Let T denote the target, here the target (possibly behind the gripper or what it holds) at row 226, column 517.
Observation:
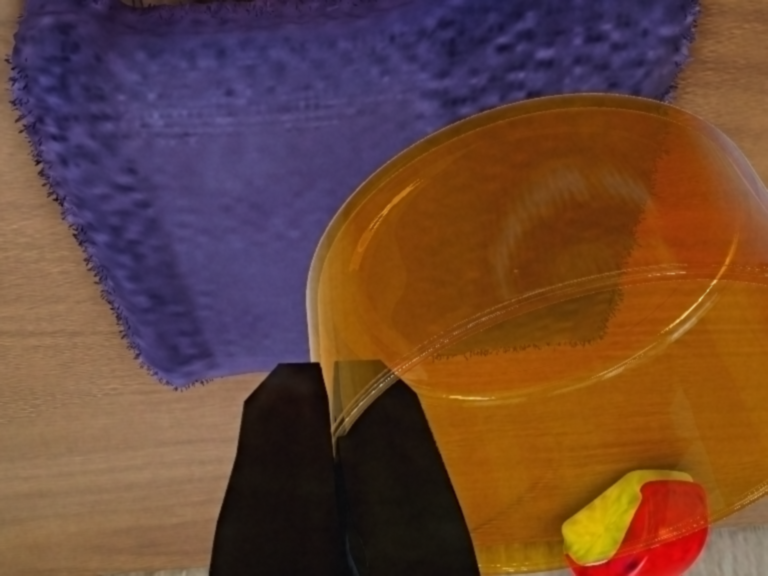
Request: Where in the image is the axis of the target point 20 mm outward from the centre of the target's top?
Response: (543, 316)

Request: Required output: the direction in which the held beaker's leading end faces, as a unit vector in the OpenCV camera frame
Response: [-0.15, -0.75, 0.64]

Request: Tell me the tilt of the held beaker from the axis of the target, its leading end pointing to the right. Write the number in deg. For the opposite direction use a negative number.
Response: -1.6

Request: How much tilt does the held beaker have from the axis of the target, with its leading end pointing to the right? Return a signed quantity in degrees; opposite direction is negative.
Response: -1.6

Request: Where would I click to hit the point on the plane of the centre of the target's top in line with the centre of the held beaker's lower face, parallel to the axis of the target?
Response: (518, 231)

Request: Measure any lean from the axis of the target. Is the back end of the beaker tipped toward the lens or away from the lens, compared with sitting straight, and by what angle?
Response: Toward the lens, 4.6°

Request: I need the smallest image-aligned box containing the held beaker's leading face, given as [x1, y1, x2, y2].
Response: [308, 88, 749, 395]

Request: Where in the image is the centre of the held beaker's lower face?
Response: (529, 268)

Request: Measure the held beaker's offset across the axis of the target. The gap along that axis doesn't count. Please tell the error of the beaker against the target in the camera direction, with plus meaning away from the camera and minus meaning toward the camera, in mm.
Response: +1.6 mm

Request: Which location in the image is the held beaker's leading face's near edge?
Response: (480, 106)

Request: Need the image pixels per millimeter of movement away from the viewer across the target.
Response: 3.3

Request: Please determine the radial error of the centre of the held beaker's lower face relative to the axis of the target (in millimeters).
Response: 1.6 mm
